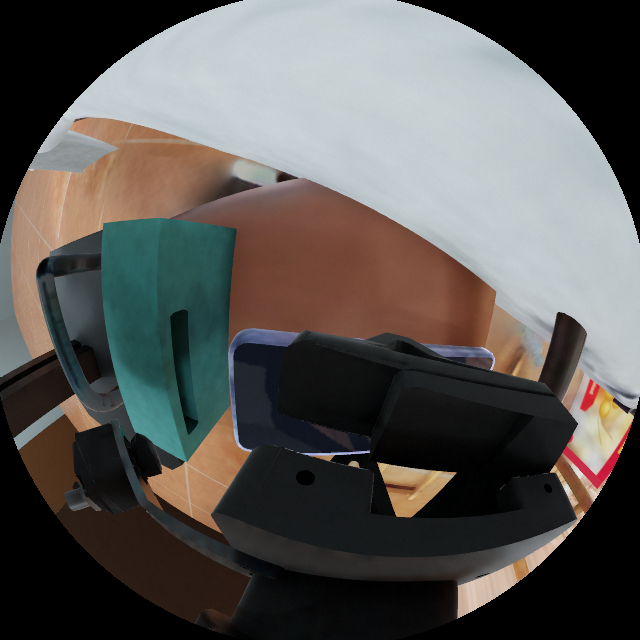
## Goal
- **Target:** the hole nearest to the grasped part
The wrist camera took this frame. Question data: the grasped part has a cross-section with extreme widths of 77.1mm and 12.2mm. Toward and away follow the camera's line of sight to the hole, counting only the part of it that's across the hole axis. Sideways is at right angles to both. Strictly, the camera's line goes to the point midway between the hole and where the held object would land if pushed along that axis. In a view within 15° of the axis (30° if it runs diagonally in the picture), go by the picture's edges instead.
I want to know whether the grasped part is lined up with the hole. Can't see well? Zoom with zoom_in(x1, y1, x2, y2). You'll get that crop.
zoom_in(100, 220, 340, 460)
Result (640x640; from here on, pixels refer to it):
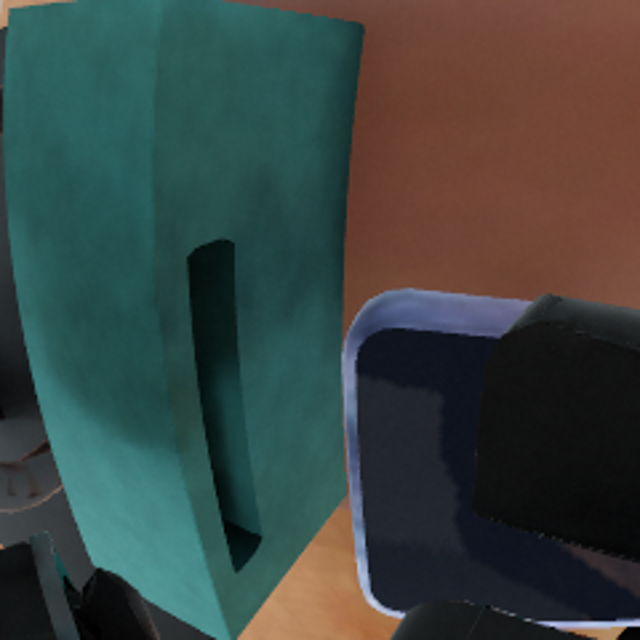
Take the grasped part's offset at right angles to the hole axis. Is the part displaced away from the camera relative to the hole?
Yes
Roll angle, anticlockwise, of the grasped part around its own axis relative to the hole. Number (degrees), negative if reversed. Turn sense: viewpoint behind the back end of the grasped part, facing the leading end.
2
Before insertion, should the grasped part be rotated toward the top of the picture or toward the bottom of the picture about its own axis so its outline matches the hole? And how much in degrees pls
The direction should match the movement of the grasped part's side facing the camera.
Up, 2°
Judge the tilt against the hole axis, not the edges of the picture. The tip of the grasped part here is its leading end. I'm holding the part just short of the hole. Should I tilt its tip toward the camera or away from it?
Away from the camera.
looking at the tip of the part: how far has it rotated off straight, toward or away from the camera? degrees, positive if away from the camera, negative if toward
-11°
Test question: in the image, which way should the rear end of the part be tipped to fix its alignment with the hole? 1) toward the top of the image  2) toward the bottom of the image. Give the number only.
2
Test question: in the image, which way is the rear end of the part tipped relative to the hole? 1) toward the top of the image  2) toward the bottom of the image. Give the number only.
1
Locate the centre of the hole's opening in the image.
(225, 426)
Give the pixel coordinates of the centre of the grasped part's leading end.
(352, 475)
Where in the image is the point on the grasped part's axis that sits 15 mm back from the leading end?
(429, 483)
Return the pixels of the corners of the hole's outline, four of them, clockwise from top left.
(187, 251), (234, 232), (264, 542), (235, 576)
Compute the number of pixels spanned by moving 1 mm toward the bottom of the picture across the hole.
4.8
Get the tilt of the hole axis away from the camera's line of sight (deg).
56°
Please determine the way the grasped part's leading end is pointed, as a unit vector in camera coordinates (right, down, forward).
[-0.98, -0.10, -0.17]
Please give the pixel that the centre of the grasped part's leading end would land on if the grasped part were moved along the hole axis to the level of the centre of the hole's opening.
(232, 430)
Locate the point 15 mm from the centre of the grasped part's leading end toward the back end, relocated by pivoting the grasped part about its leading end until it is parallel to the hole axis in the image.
(424, 498)
